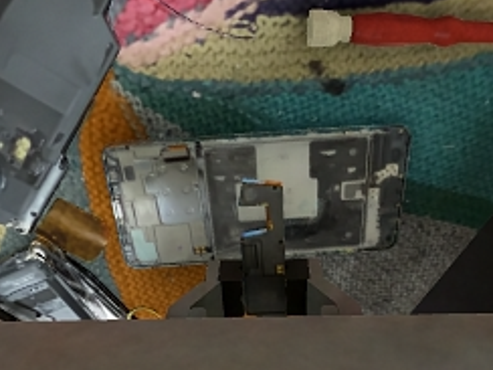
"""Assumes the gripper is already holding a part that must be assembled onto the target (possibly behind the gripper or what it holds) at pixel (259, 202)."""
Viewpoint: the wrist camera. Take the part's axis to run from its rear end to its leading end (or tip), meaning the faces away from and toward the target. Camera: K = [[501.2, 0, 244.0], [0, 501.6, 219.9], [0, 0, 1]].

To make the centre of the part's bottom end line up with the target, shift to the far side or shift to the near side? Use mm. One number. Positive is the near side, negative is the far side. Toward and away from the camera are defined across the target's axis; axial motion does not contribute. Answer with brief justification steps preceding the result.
Leading end at (264, 252), target at (259, 202)
Gap along the axis ≈ 63.0 mm
Pushed straight on, it lands at (256, 181)
Its miss has a component of 21.8 px to the near side
Scale that way ≈ 1.7 px/mm
Offset = 21.8 / 1.7 = 12.8 mm
=> -12.8

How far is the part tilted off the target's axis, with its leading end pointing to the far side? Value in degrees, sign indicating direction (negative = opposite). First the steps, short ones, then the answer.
If it were straight, the part would be seen about 35° from end-on
It's seen about 35° from end-on
Its rear end leans 35 - 35 = 0°
=> 0

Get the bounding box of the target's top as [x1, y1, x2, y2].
[98, 124, 414, 269]

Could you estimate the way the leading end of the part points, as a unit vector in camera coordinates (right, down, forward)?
[0.03, -0.52, 0.86]

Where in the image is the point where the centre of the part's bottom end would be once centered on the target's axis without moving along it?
(267, 276)
